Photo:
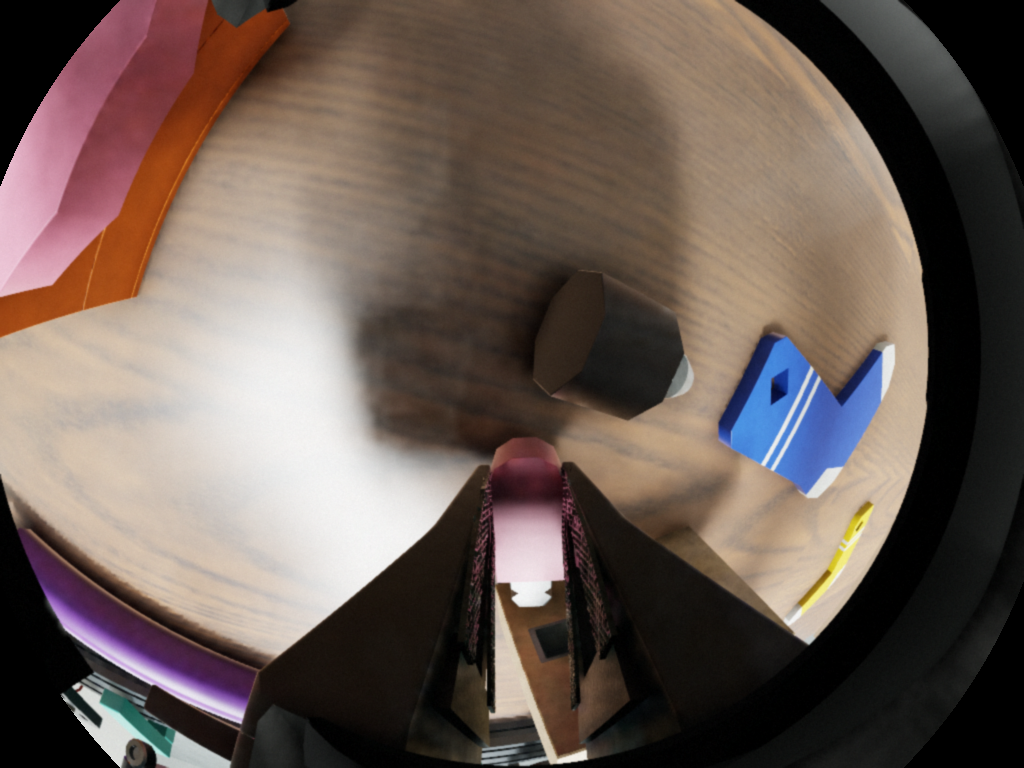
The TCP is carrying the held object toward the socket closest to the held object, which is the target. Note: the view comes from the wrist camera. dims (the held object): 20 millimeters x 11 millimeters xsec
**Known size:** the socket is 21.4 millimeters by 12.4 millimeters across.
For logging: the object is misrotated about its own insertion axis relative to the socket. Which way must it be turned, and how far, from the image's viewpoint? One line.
counterclockwise 16.1 degrees
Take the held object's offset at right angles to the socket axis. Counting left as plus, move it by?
-13 mm
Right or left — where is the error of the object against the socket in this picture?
Left
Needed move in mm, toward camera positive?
7 mm
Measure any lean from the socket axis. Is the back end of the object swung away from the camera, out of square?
Yes
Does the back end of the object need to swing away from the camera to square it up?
No
